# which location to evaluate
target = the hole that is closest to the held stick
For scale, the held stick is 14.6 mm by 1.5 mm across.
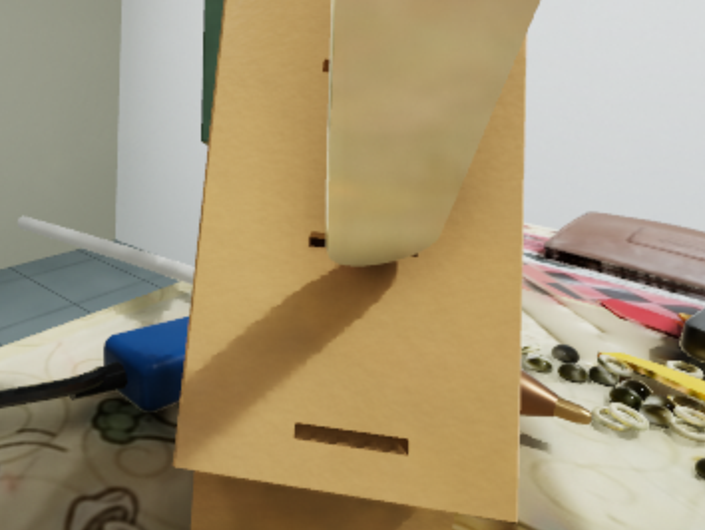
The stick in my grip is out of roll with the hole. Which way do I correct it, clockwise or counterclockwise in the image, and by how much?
Clockwise, by 15°.
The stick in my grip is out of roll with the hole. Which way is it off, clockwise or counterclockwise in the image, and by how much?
Counterclockwise, by 15°.
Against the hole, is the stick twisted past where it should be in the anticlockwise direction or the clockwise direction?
anticlockwise
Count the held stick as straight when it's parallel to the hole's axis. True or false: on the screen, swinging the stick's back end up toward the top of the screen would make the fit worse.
True
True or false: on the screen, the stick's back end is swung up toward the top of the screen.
True
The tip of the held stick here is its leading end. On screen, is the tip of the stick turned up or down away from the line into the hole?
down
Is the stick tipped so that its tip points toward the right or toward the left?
Its tip points toward the right.
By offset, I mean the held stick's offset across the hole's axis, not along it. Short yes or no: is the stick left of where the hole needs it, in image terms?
No
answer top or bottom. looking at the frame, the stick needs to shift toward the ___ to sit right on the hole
top
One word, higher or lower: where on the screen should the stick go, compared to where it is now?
higher
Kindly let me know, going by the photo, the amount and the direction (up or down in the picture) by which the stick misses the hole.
Down, 2.2 mm
